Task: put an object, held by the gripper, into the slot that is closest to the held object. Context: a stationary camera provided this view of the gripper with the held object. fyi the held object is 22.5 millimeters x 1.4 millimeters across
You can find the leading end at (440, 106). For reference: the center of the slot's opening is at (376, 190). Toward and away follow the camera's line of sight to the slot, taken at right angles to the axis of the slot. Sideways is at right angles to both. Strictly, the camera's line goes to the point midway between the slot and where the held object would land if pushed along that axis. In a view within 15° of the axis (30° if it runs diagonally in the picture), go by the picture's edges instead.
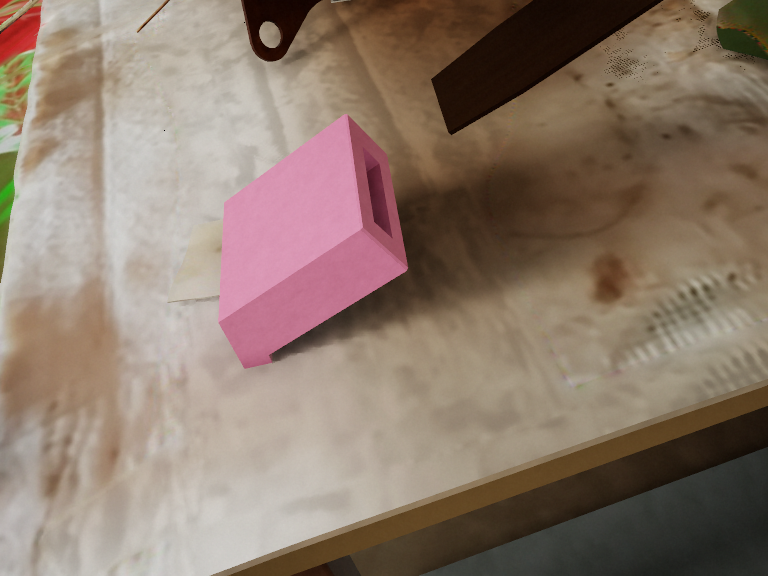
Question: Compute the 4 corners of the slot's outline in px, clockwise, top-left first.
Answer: (362, 146), (379, 163), (392, 238), (374, 221)
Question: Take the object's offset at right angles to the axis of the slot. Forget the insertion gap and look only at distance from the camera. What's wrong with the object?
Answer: Too far from the camera.
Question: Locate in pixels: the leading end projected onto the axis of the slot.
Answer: (445, 144)
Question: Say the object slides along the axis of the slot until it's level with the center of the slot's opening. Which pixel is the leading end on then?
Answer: (377, 150)
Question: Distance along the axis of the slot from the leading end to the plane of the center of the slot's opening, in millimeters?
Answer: 19.6 mm
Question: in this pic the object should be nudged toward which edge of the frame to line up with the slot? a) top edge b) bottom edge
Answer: b
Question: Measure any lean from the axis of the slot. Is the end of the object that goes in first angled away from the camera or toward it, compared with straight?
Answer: away
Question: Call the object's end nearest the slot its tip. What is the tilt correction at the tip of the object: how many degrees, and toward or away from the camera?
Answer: 3° toward the camera
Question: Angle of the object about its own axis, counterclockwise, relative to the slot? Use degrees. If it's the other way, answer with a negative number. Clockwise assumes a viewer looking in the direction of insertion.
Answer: 10
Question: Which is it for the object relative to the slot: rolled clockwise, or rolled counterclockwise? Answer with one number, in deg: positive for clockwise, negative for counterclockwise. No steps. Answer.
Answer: -10
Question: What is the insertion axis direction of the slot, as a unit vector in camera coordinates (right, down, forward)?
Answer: [-0.79, 0.48, 0.38]
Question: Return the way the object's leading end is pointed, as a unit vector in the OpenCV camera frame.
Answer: [-0.78, 0.46, 0.42]
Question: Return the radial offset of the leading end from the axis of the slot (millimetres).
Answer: 20.0 mm
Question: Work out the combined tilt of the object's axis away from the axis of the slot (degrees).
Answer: 3 degrees
